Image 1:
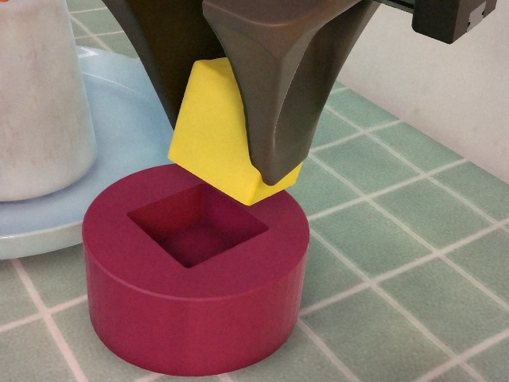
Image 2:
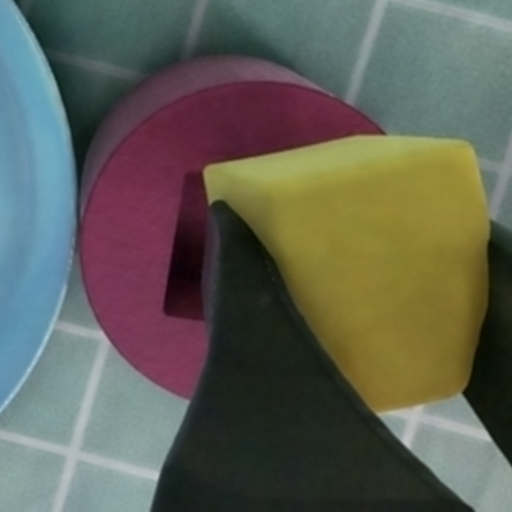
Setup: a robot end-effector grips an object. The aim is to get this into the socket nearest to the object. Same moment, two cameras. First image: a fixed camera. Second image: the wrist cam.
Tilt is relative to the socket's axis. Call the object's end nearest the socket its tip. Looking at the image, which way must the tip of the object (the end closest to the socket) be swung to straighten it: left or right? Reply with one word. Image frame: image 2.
right
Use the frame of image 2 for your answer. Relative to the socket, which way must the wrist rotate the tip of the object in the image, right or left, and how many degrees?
Right, 5.6 degrees
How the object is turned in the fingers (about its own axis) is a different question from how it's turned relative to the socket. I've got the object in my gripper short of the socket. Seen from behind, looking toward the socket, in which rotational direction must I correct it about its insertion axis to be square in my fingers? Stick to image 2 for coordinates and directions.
Clockwise
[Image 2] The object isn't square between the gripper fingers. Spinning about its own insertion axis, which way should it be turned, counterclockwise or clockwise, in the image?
clockwise
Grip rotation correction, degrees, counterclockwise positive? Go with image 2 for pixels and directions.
-8.9°
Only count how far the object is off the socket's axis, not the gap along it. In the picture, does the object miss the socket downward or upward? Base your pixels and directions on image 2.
It misses upward in the picture.
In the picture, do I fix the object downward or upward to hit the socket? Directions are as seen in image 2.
Fix it downward in the picture.
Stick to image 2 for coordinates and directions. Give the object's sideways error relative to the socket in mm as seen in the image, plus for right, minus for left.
+4.2 mm
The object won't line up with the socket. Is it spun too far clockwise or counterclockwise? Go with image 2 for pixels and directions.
It's spun 16.0° too far counterclockwise.
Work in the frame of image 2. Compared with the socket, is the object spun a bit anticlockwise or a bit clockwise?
anticlockwise
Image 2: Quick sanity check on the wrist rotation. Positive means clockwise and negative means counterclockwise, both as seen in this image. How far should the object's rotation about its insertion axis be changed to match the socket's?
16.0°
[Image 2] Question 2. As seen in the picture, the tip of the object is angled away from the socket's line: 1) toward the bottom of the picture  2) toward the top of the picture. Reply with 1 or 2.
1
